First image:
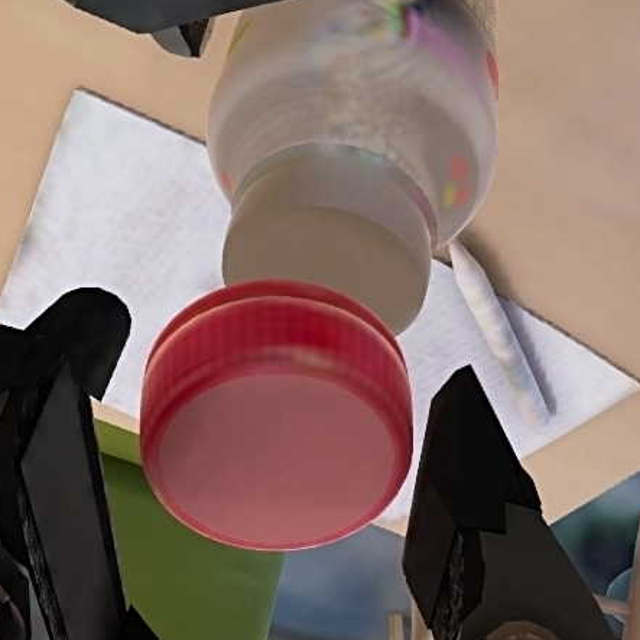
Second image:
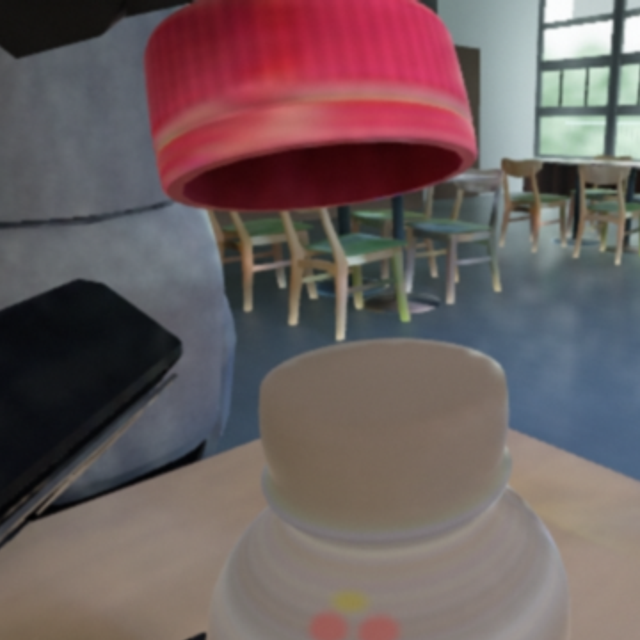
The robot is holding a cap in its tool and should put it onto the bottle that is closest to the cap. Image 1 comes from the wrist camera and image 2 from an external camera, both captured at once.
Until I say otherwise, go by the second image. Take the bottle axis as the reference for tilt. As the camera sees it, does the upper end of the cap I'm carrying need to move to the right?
Yes
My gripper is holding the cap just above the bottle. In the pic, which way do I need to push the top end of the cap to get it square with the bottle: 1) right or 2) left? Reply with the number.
1
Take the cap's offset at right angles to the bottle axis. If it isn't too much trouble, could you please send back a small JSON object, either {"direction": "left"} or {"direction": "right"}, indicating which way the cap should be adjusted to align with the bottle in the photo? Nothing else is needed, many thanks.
{"direction": "right"}
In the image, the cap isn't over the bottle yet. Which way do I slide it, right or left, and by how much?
Right, 6.4 mm
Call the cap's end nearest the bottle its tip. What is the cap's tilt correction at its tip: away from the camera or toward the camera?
The tip needs 15.9° away from the camera.
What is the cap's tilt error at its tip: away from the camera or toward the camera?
The tip is off by 15.9° toward the camera.
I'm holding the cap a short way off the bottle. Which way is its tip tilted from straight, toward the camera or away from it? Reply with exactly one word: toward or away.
toward
